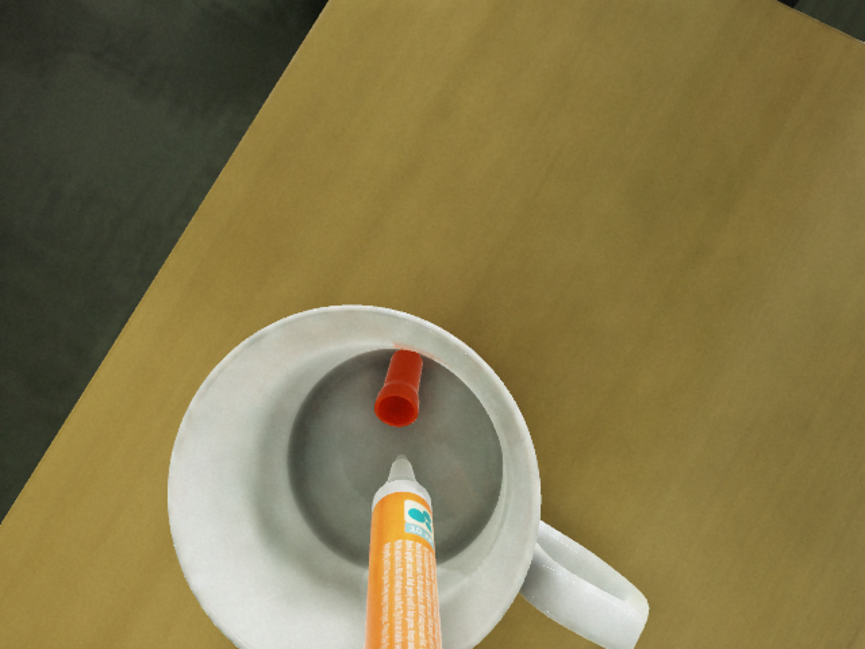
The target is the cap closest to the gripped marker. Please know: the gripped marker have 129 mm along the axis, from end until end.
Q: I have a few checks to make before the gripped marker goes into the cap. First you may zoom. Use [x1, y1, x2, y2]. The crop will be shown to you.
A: [310, 380, 500, 570]
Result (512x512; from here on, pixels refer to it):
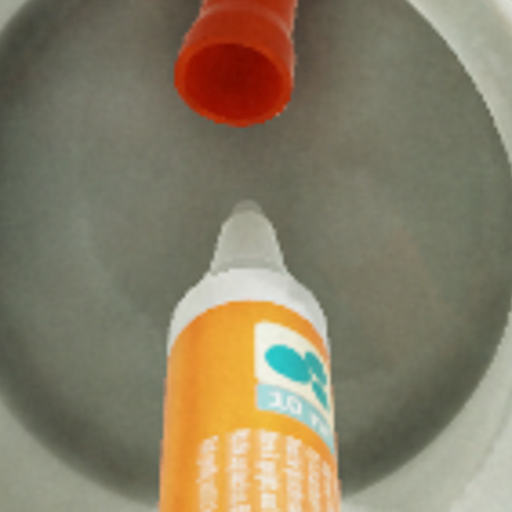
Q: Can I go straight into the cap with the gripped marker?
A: Not yet. Swing the gripped marker's back end 6° to the left and 17° further from the camera, pivoting on its leading end. Shift the gripped marker 4.8 mm to the left. Then guide it straight in.
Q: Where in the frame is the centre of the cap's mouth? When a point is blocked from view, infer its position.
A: (233, 81)
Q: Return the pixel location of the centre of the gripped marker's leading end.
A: (247, 210)
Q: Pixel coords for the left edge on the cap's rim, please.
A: (183, 71)
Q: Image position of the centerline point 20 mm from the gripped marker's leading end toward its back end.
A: (248, 309)
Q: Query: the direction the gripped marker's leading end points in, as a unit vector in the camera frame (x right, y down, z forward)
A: [-0.05, -0.33, 0.94]
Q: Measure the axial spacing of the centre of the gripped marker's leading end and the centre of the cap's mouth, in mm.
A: 19.3
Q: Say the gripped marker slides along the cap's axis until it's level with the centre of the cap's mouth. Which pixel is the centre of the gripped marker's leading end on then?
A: (268, 99)
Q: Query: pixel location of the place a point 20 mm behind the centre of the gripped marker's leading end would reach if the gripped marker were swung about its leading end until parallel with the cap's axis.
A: (221, 346)
